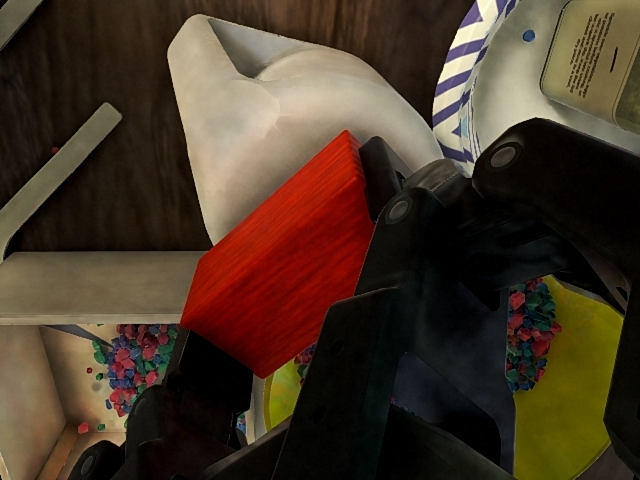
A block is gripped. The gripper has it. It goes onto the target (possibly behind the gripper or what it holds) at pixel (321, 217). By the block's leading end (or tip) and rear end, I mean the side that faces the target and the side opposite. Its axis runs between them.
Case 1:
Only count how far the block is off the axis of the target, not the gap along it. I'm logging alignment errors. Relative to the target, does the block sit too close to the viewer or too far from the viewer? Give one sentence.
It sits too far from the viewer.
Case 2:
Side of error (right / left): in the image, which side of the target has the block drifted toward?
Left
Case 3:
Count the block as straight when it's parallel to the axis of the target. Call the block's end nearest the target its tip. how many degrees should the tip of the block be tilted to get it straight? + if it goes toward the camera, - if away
-7°
